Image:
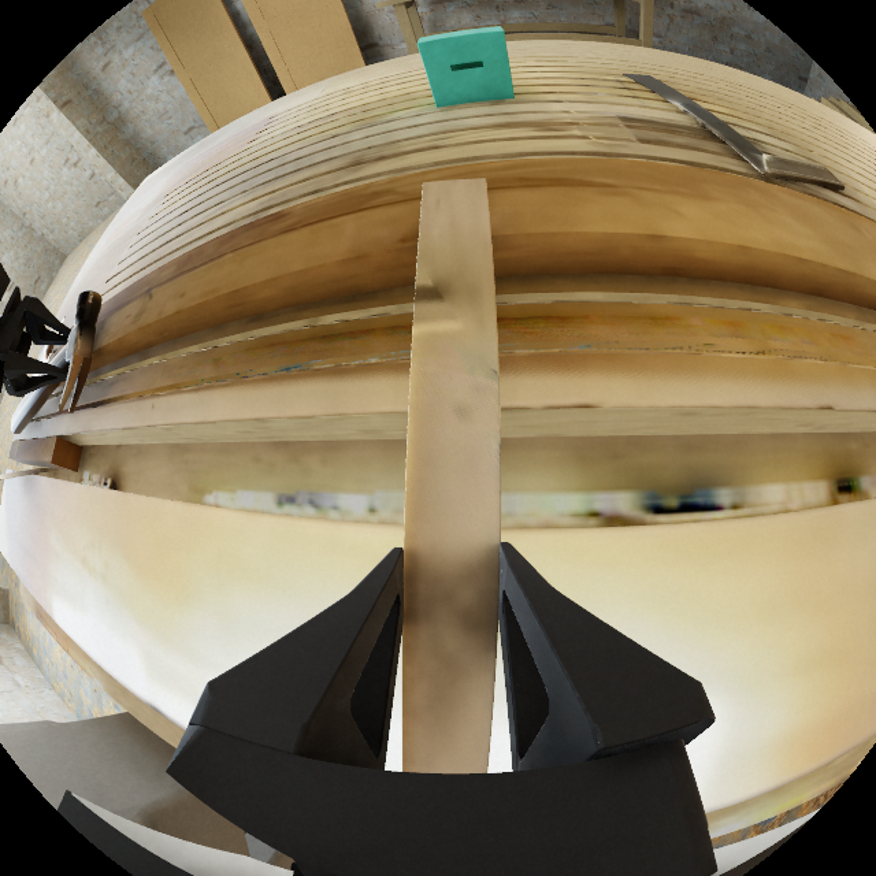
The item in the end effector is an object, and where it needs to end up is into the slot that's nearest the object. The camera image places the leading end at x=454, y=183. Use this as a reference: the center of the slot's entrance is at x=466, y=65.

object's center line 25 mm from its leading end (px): x=455, y=216
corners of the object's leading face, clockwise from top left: x=422, y=182, x=485, y=177, x=486, y=185, x=424, y=191
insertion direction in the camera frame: [0.03, -0.95, 0.31]
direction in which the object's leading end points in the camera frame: [0.02, -0.98, 0.22]
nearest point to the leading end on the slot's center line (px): x=478, y=184
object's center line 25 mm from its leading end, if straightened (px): x=454, y=213
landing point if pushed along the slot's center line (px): x=454, y=65
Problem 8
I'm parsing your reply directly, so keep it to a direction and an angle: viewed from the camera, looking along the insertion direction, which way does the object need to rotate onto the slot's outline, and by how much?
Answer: counterclockwise 4°
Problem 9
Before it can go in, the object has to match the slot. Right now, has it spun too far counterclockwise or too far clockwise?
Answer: clockwise
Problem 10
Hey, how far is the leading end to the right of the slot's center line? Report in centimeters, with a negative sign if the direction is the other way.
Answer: -1.1
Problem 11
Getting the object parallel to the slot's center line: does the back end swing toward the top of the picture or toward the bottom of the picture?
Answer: up
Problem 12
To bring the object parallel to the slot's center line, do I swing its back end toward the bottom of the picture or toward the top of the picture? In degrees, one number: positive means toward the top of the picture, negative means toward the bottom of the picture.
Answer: 5
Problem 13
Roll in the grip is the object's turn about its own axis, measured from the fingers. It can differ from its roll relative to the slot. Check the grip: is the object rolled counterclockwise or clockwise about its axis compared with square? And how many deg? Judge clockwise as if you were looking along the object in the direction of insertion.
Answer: 7° counterclockwise
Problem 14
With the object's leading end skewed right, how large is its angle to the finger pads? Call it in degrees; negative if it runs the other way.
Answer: 1
